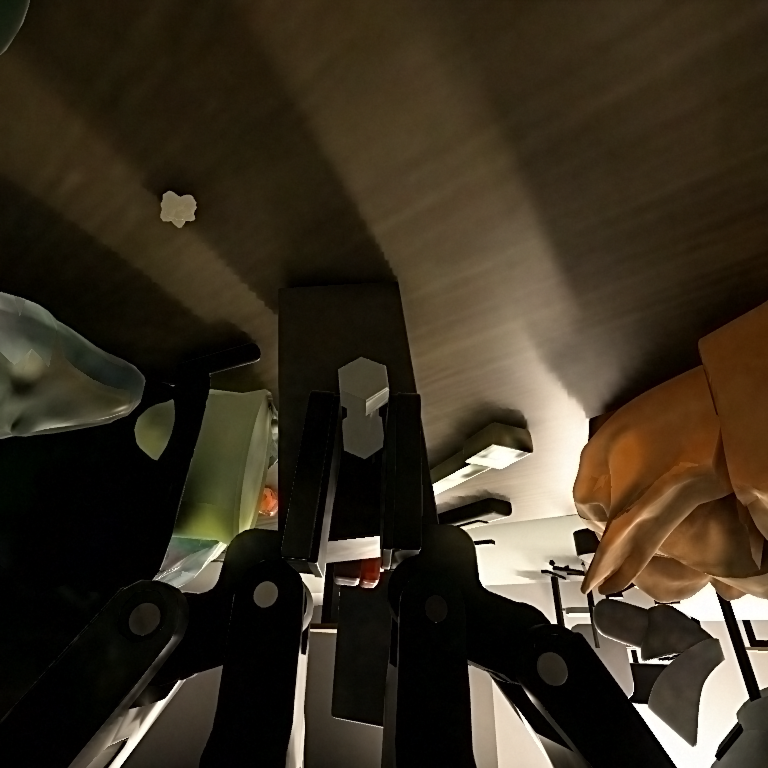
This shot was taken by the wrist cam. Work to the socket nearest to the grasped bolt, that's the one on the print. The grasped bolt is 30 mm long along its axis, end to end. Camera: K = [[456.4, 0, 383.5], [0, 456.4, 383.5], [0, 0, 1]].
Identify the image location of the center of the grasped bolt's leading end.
(362, 439)

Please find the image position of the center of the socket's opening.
(353, 452)

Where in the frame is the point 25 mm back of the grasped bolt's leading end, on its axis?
(363, 389)

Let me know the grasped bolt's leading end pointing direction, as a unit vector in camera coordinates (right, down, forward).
[-0.04, 0.54, 0.84]

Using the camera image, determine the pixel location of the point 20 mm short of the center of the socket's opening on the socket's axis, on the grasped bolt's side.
(351, 419)

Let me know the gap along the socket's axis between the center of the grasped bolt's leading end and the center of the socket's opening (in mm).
1 mm

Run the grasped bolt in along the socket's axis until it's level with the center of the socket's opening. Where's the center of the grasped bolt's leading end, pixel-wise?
(362, 440)

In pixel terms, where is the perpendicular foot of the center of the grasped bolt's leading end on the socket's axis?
(353, 450)

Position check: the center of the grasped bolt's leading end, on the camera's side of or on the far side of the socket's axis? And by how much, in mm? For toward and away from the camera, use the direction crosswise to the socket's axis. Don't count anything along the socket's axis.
Far side, 3 mm

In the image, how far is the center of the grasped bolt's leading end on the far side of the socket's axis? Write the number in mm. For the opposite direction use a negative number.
3

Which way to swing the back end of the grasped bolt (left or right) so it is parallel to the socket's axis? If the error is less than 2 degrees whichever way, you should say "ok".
ok

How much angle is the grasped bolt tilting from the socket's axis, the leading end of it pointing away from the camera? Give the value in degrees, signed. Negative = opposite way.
-2

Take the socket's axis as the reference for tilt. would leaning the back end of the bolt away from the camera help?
no
